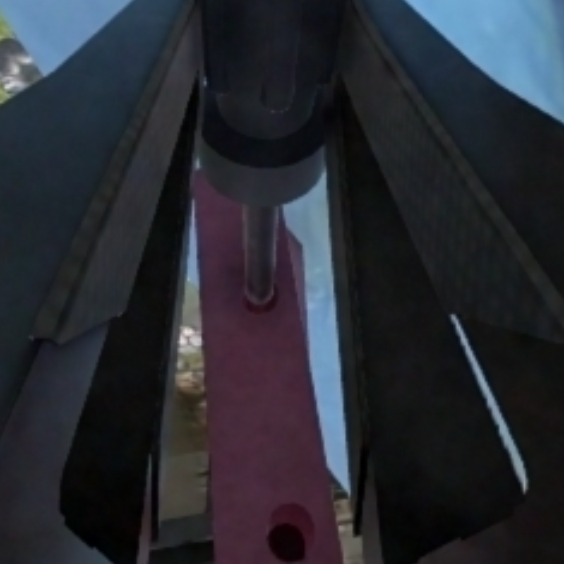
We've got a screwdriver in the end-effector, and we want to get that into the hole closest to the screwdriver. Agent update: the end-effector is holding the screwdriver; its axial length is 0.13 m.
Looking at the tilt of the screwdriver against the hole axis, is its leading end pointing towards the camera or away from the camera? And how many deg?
2 deg towards
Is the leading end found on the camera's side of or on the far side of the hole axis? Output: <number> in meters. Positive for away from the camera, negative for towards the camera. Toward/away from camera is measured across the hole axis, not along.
-0.0004
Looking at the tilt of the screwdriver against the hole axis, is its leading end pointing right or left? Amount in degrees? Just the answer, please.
1 deg left
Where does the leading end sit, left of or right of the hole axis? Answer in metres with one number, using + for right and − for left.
-0.0002
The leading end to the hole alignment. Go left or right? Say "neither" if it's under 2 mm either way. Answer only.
neither
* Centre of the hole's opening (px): [260, 294]
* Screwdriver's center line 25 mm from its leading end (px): [262, 238]
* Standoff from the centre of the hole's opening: 0.0021 m
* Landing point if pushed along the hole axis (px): [259, 296]
